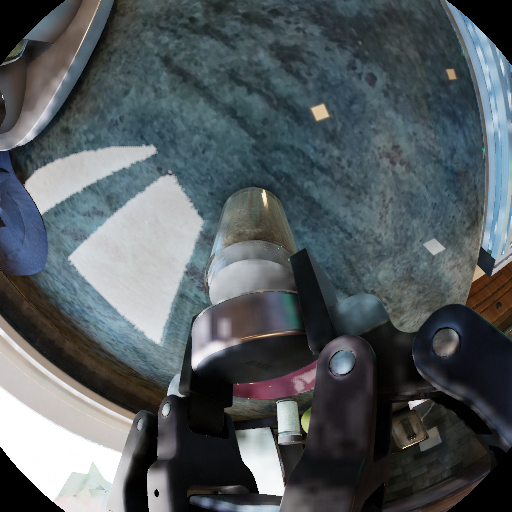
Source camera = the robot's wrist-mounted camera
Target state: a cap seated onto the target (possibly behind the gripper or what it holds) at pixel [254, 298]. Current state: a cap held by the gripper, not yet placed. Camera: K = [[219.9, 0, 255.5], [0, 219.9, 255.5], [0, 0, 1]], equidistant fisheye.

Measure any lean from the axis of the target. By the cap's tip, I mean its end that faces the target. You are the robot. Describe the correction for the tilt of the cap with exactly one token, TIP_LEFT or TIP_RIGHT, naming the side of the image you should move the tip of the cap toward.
TIP_RIGHT
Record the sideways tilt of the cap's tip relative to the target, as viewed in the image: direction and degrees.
Left, 10°
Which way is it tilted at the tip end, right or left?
left
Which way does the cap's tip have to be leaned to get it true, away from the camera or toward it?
Away
